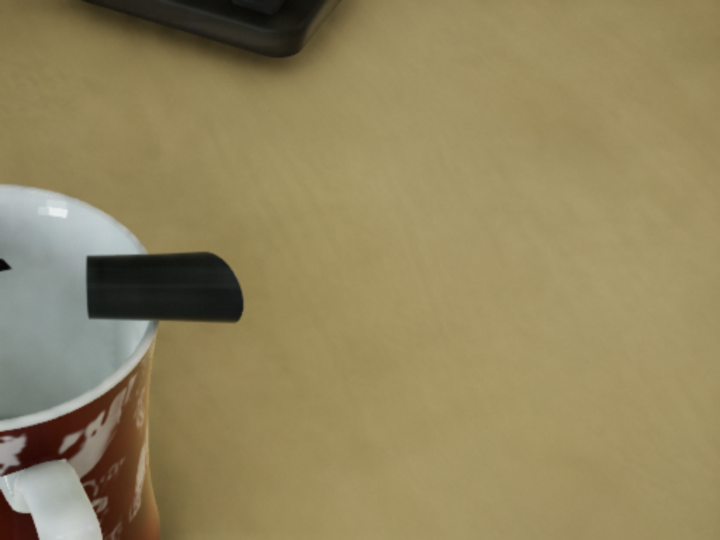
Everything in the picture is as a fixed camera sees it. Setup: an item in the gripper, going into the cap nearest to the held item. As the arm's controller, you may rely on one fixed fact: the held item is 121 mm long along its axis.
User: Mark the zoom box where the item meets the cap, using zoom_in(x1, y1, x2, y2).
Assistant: zoom_in(0, 180, 160, 340)
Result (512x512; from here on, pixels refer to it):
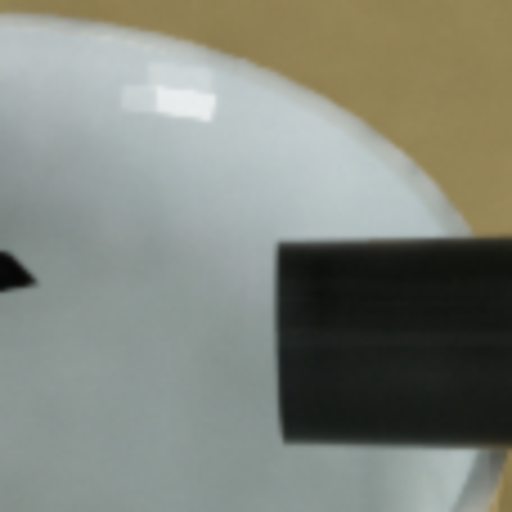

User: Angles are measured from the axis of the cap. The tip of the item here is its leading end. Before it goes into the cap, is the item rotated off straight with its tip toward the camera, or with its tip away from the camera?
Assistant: It's rotated with its tip away from the camera.

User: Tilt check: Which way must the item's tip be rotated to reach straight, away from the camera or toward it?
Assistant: The tip must be rotated 12° toward the camera.

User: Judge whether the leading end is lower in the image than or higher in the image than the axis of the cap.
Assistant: higher

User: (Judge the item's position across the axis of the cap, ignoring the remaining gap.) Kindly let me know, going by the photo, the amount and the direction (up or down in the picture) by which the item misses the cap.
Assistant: Up, 4.9 mm

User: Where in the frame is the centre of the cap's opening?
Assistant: (279, 343)

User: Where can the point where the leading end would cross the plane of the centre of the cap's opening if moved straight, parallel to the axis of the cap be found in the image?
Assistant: (279, 280)

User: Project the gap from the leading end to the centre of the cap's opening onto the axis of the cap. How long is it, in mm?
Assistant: 18.4 mm

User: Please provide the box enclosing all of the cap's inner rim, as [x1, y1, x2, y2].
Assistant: [276, 253, 282, 431]

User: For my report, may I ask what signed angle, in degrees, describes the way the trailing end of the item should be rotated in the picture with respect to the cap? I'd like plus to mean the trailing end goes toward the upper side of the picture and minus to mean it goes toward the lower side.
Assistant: -18°

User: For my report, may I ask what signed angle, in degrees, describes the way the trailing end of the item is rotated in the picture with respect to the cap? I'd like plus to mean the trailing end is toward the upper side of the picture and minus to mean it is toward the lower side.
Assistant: +18°

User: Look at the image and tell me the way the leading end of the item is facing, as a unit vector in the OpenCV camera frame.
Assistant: [0.91, 0.30, 0.30]

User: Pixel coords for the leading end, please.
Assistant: (40, 284)
